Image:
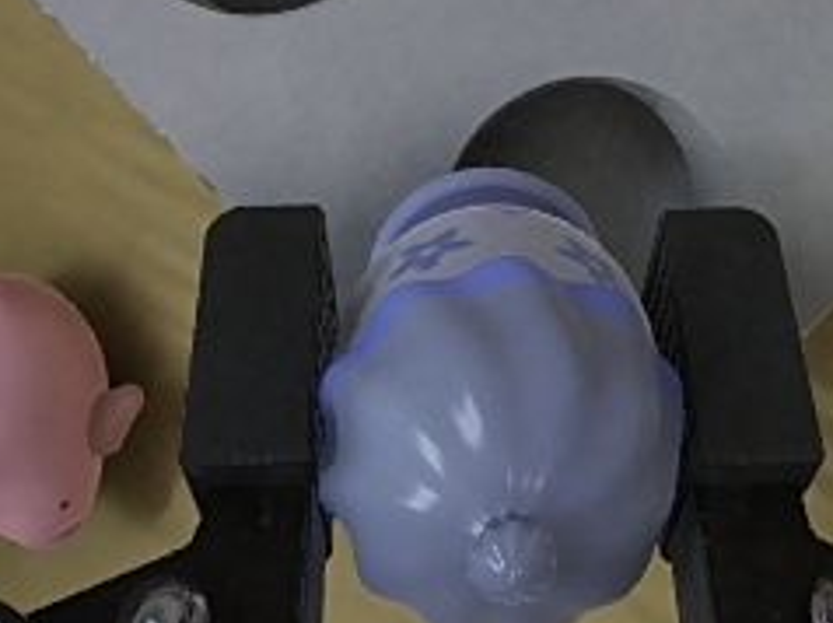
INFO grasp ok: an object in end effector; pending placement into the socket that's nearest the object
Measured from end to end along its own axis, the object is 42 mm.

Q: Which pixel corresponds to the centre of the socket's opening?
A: (593, 227)

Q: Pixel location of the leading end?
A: (487, 280)

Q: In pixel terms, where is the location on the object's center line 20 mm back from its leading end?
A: (496, 389)

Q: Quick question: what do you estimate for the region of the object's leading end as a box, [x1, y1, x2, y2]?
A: [367, 165, 605, 390]

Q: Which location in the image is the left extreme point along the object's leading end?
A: (367, 281)

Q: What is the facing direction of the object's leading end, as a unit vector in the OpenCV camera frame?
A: [-0.04, -0.18, 0.98]

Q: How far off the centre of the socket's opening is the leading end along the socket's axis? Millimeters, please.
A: Unclear from nearly end-on: about 1 to 14 mm. A side view would help.

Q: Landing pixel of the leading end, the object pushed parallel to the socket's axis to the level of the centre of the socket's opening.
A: (486, 271)

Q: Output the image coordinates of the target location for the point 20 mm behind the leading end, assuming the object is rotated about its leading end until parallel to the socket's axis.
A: (492, 323)

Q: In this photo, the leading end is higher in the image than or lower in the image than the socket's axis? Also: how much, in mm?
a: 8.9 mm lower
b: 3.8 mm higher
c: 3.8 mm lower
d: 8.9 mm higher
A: c

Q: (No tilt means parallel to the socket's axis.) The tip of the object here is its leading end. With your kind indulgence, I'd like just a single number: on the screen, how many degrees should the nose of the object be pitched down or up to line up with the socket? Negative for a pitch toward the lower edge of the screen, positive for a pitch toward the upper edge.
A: -13°

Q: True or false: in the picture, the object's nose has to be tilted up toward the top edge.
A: False

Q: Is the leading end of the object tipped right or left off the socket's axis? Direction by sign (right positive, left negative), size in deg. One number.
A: -1

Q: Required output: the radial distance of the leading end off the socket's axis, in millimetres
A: 10.1
